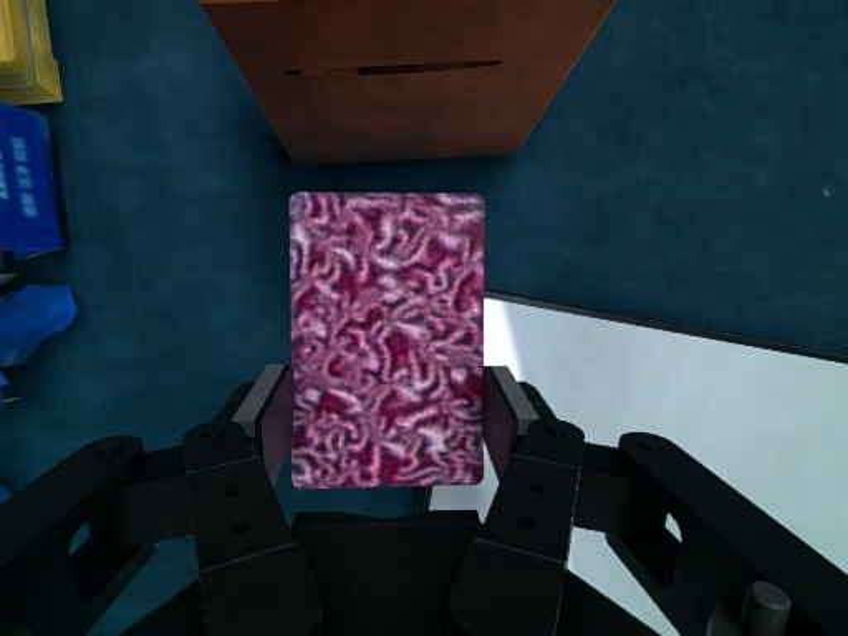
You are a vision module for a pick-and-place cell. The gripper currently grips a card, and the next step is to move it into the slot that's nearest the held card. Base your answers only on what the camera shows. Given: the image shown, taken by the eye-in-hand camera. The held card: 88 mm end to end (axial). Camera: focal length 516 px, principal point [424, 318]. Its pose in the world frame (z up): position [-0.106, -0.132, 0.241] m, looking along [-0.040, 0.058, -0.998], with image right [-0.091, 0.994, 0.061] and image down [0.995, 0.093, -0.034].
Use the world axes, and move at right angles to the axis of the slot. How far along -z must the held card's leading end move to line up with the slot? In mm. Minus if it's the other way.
-10.5

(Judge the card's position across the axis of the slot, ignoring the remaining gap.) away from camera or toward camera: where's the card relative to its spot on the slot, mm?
away from camera, 10.4 mm

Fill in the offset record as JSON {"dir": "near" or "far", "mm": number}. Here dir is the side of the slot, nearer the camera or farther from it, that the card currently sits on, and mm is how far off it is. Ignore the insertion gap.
{"dir": "far", "mm": 10.4}

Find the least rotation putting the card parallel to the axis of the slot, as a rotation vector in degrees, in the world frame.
[1, -4, 4]

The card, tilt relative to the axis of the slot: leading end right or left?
Right

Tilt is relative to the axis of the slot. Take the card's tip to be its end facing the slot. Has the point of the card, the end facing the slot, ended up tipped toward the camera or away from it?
Toward the camera

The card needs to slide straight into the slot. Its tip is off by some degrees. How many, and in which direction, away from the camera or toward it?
4 degrees, toward the camera.

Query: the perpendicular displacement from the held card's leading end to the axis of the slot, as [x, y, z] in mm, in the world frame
[-0.7, 3.8, 10.5]

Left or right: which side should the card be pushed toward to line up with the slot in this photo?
right

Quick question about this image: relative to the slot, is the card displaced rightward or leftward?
It's displaced leftward.
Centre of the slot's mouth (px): [393, 69]
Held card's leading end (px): [387, 192]
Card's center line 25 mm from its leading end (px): [388, 277]
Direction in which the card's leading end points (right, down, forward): [0.00, -1.00, -0.03]
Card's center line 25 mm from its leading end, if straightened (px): [394, 277]
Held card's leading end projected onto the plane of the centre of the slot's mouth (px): [380, 88]
